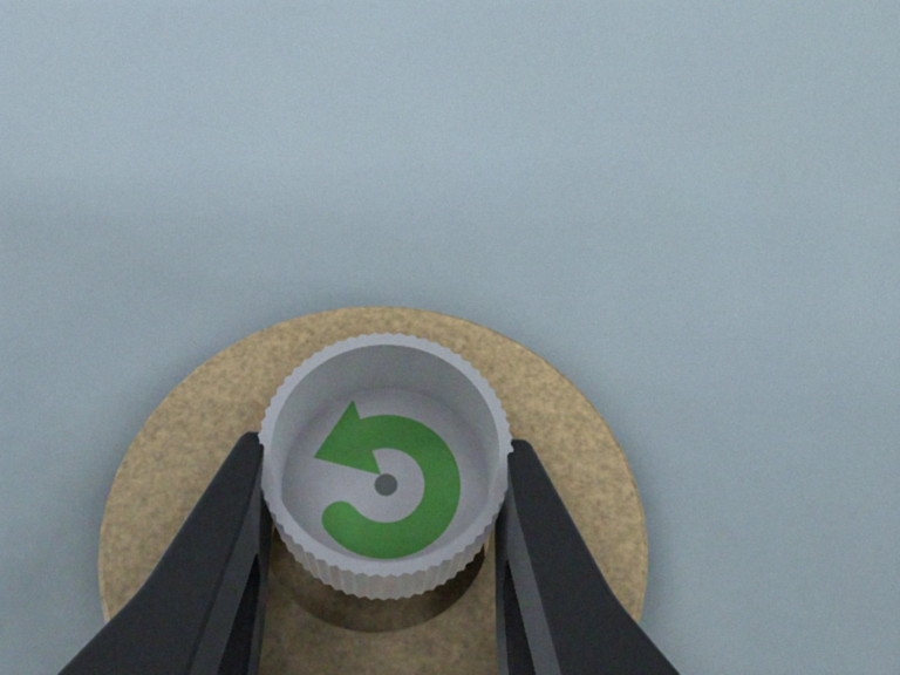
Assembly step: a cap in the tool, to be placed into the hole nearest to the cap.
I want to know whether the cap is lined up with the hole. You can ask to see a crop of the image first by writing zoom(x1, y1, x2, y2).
zoom(190, 245, 620, 675)
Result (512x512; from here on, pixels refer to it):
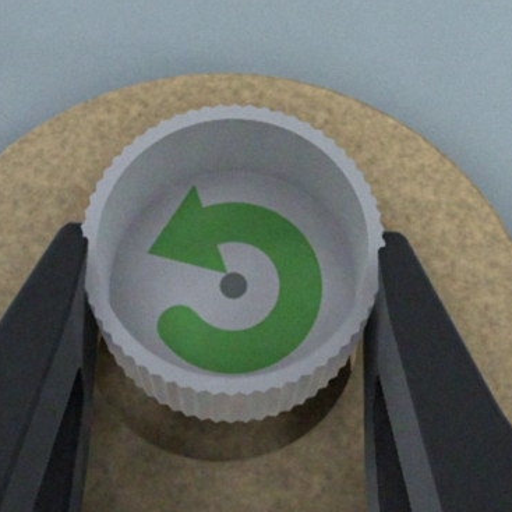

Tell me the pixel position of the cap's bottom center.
[233, 290]

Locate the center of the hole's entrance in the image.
[223, 330]

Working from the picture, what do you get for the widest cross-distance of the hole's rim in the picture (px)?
270 px

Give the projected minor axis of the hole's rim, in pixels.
246 px

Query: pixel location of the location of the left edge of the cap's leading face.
[98, 292]

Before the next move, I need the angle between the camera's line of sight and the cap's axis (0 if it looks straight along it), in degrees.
17°

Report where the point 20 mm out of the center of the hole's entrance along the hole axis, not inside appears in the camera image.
[222, 249]

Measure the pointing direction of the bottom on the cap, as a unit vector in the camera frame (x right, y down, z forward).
[-0.05, 0.42, 0.91]

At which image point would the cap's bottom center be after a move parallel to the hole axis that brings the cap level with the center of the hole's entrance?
[233, 321]

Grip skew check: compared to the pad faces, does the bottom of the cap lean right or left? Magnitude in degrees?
0°

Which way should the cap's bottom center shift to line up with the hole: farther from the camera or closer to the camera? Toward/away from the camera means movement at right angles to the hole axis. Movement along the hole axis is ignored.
closer

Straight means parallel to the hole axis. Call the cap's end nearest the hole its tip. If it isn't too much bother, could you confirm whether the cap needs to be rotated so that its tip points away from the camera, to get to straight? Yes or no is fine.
No

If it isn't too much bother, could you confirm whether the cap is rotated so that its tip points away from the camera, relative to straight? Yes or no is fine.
Yes

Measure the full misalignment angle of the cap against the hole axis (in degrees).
10°
